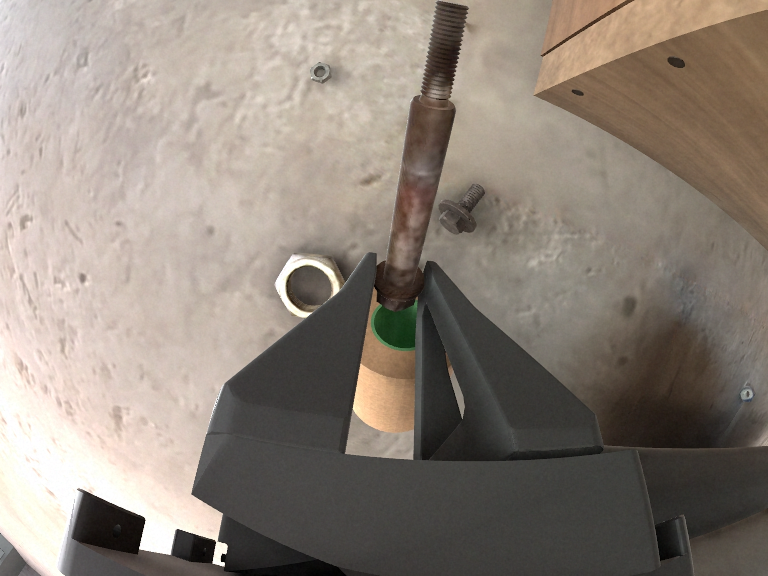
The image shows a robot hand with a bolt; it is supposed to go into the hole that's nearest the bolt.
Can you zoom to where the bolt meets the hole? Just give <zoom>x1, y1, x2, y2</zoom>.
<zoom>270, 120, 520, 370</zoom>
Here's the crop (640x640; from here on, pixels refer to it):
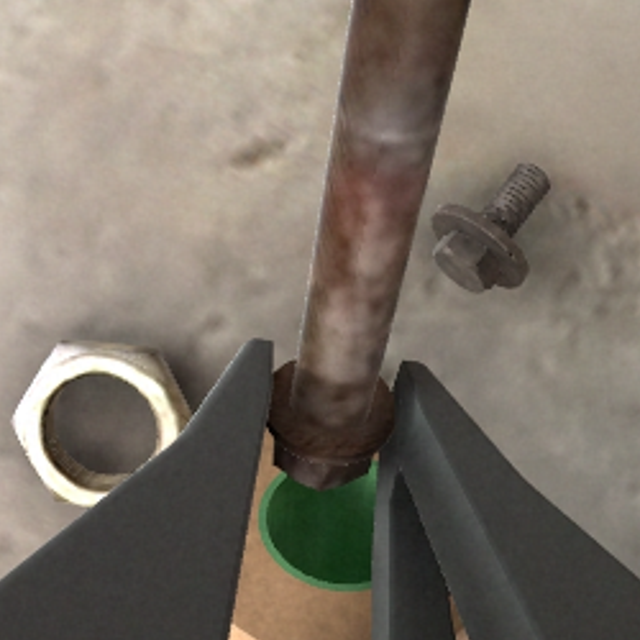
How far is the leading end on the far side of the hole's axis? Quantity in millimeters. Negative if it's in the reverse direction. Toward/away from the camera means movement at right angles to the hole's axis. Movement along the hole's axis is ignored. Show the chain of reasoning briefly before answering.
Leading end at (320, 451), hole at (343, 518)
Gap along the axis ≈ 14.1 mm
Pushed straight in, it lands at (314, 512)
Its miss has a component of 2.6 px further from the camera
Scale that way ≈ 5.48 px/mm
Offset = 2.6 / 5.48 = 0.5 mm
Final answer: 0.5
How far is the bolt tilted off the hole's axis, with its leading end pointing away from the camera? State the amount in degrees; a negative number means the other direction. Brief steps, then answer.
Leading end at (320, 451)
50 mm back along its center line: (385, 131)
If it were straight, that would be at (349, 121)
The difference has a component of 5.6 px nearer to the camera
At about 4.9 px/mm, that's 5.6 / 4.9 = 1.1 mm
Its rear end leans asin(1.1 / 50) = 1° that way, so its leading end points further from the camera
Final answer: 1
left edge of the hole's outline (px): (266, 509)
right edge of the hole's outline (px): (420, 527)
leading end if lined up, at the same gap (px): (351, 457)
